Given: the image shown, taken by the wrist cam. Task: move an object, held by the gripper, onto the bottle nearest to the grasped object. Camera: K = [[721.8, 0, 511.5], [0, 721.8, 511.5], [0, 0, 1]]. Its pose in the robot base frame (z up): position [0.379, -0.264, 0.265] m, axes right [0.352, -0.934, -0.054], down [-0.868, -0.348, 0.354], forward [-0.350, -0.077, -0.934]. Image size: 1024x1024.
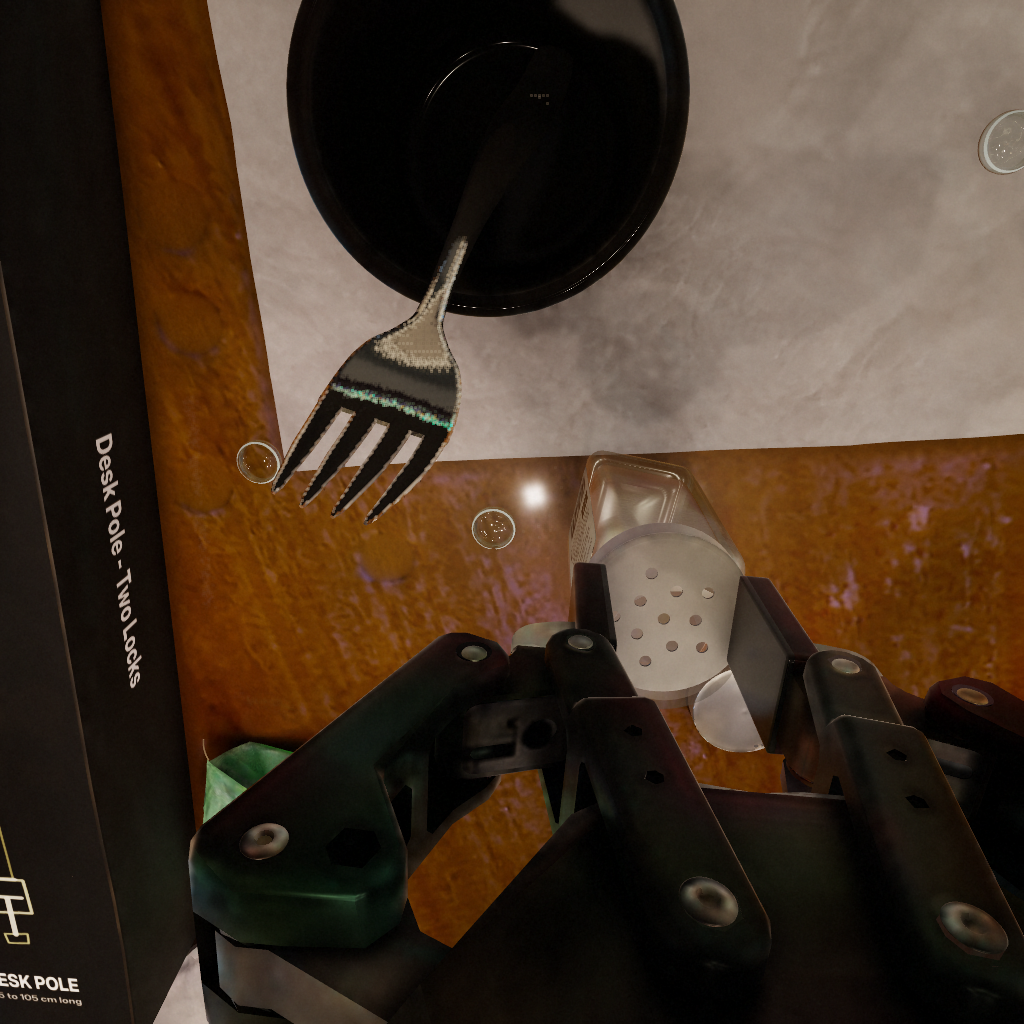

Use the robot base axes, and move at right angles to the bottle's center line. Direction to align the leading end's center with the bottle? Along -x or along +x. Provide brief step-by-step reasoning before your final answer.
Move right ≈ -1.3 mm, along [0.62, -0.78, 0.00]
Move farther from the camera ≈ 15.1 mm, along [-0.78, -0.62, 0.00]
x: -1.3 × 0.62 + 15.1 × -0.78 = -12.6 mm
Final answer: -x

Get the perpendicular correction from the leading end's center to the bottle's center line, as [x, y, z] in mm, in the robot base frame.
[-12.6, -8.4, 0.0]

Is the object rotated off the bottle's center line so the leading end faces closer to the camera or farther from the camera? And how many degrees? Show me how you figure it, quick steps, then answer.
Leading end at (659, 601)
10 mm back along its center line: (665, 617)
If it were straight, that would be at (665, 621)
The difference has a component of 3.2 px closer to the camera
At about 3.79 px/mm, that's 3.2 / 3.79 = 0.8 mm
Its rear end leans asin(0.8 / 10) = 5° that way, so its leading end points farther from the camera
Final answer: 5° farther

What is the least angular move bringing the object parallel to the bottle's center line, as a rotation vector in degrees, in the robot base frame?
[2, -5, 0]

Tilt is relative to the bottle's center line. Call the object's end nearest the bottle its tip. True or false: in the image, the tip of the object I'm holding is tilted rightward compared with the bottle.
False

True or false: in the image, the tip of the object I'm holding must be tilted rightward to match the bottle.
True

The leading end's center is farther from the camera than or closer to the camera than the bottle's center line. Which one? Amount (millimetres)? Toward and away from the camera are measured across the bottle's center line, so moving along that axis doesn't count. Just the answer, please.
15.1 mm closer

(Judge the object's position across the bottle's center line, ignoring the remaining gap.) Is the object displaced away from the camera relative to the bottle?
No

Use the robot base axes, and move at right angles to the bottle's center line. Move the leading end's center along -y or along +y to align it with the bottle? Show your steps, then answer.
Move right ≈ -1.3 mm, along [0.62, -0.78, 0.00]
Move farther from the camera ≈ 15.1 mm, along [-0.78, -0.62, 0.00]
y: -1.3 × -0.78 + 15.1 × -0.62 = -8.3 mm
Final answer: -y

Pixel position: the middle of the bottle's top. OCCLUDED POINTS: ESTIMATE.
(667, 647)

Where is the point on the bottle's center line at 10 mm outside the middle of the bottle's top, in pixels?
(673, 669)

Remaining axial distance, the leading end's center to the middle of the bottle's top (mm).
3.0 mm

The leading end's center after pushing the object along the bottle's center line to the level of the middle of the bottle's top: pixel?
(657, 595)

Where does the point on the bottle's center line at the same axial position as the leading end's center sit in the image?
(668, 653)

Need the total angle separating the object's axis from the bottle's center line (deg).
5
